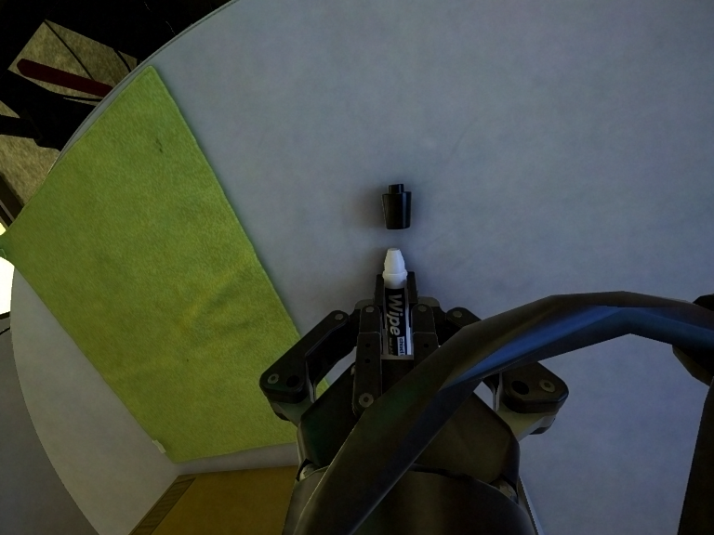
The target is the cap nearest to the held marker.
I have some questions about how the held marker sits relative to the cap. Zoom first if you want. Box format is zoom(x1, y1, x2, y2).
zoom(330, 200, 450, 320)
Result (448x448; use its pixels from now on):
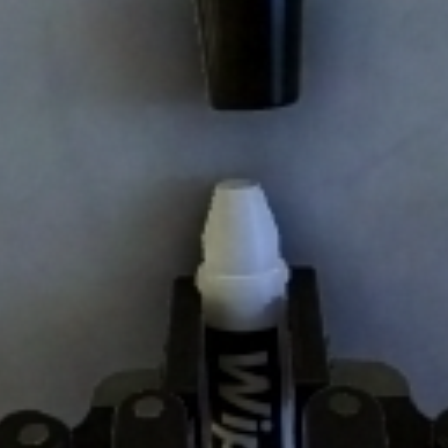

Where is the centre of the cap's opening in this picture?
(254, 103)

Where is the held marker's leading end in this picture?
(237, 184)

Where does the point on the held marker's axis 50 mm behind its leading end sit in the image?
(249, 419)

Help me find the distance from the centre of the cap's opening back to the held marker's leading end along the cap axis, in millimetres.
15.7 mm

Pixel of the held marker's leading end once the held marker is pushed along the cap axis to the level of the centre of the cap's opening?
(232, 102)

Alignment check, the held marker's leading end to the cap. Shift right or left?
Right

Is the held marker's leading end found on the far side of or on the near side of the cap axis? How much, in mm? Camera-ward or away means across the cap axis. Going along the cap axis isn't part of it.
Can't tell exactly from this view: somewhere between 6.0 mm to the near side and 10.0 mm to the far side. I'd look again from closer, or from another side.

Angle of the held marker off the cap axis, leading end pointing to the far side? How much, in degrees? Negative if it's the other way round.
1
